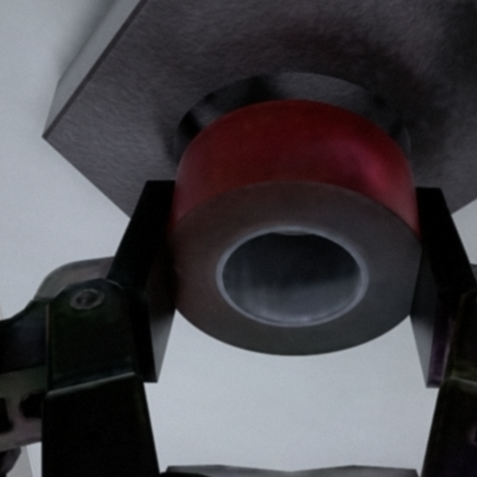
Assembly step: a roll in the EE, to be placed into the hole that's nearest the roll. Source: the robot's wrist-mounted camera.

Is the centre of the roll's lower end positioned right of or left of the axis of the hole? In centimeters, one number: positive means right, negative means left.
0.04
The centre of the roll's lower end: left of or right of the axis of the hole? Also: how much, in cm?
right, 0.04 cm
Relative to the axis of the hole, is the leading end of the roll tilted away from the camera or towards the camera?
away
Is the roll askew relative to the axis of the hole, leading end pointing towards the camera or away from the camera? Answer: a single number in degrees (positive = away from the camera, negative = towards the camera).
11
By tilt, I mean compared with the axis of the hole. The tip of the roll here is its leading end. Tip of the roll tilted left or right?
Right
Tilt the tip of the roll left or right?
Left
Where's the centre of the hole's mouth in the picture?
(292, 156)
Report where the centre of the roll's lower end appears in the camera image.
(295, 192)
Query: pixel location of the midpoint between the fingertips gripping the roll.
(294, 216)
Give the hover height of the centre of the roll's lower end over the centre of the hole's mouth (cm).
1.03 cm
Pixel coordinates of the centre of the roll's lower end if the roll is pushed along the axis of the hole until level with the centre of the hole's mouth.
(294, 156)
